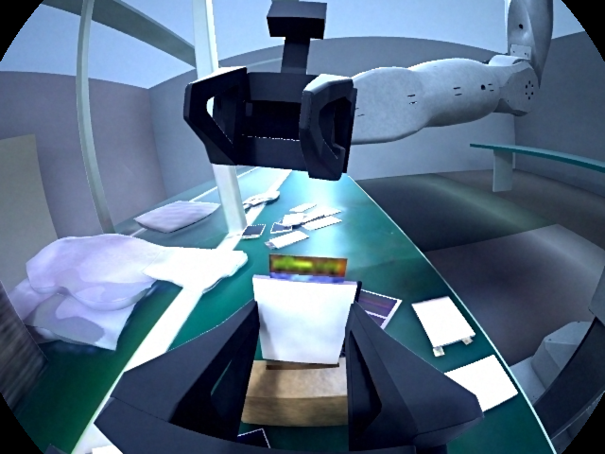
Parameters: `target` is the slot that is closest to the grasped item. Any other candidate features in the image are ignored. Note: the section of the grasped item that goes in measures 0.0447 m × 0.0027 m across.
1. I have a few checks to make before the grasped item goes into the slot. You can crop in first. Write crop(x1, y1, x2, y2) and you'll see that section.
crop(200, 200, 410, 410)
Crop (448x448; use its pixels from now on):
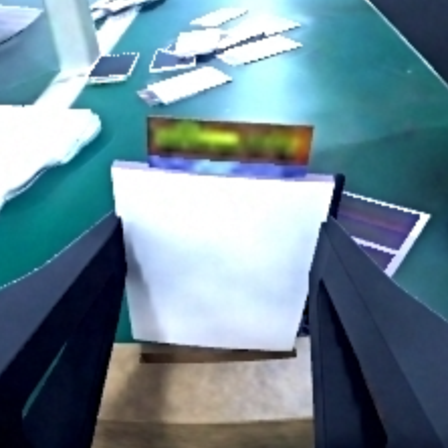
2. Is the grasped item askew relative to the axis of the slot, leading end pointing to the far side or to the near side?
far side
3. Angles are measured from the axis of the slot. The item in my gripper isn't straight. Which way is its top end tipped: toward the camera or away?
Toward the camera.
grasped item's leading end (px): (212, 343)
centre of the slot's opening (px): (216, 357)
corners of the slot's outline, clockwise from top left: (141, 353), (296, 347), (296, 357), (139, 362)
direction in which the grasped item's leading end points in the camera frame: [-0.05, 0.90, 0.44]
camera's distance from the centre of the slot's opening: 15.4 cm
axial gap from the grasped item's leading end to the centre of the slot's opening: 0.65 cm
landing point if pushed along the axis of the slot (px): (216, 356)
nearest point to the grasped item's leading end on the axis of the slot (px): (212, 344)
